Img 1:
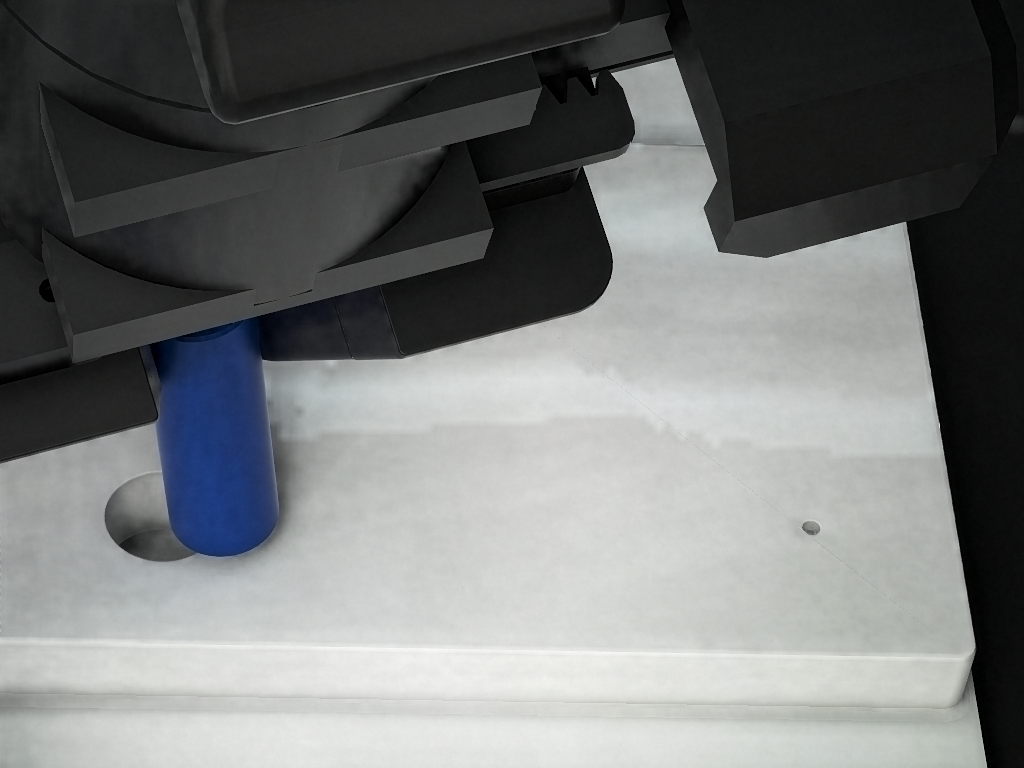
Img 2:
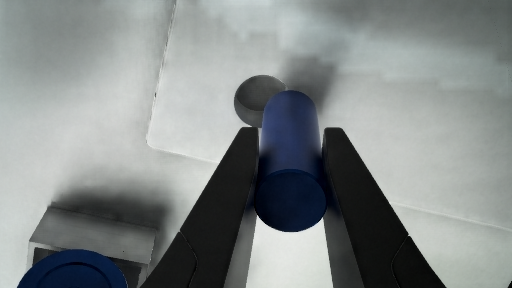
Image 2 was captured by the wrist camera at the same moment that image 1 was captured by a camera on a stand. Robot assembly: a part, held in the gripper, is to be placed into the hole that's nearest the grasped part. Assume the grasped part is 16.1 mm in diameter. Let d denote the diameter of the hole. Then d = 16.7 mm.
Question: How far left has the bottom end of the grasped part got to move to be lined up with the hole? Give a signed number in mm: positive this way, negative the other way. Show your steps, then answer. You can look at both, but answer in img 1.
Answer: Leading end at (224,514), hole at (163,515)
Gap along the axis ≈ 1.9 mm
Pushed straight in, it lands at (224,522)
Its miss has a component of 61.2 px right
Scale that way ≈ 6.84 px/mm
Offset = 61.2 / 6.84 = 8.9 mm
Answer: 8.9

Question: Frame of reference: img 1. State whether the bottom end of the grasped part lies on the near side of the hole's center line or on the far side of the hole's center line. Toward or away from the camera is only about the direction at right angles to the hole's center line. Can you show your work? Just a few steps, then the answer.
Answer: Img 1: leading end at (224,514), hole at (163,515)
Img 2: leading end at (290,115), hole at (262,102)
Let g be the gap along the axis, d the offset away from img 1's camera, and s the offset to the right in img 1
s ≈ 8.9 mm
In img 1 it looks 0.2 mm out along the axis: 0.63 g + 0.77 d - 0.01 s = 0.2
In img 2 it looks 5.2 mm out along the axis: 0.36 g - 0.84 d + 0.4 s = 5.2
Solving: g = 1.9 mm, d = -1.2 mm
Answer: Near side

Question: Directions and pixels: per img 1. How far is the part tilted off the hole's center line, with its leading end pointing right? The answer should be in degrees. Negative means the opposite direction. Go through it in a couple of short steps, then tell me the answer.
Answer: Leading end at (224,514)
30 mm back along its center line: (206,384)
If it were straight, that would be at (229,378)
The difference has a component of 22.4 px left
At about 7.18 px/mm, that's 22.4 / 7.18 = 3.1 mm
Its tail end leans asin(3.1 / 30) = 6° that way, so its leading end points right
Answer: 6

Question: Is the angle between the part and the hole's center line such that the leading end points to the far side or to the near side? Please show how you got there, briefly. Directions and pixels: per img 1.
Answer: Leading end at (224,514)
30 mm back along its center line: (206,384)
If it were straight, that would be at (229,378)
The difference has a component of 5.3 px to the near side
At about 5.36 px/mm, that's 5.3 / 5.36 = 1.0 mm
Its tail end leans asin(1.0 / 30) = 2° that way, so its leading end points to the far side
Answer: Far side
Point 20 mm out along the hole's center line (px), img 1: (164,426)
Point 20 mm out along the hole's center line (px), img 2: (267,129)
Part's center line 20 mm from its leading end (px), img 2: (290,144)
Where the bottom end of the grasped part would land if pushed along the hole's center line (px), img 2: (289,112)
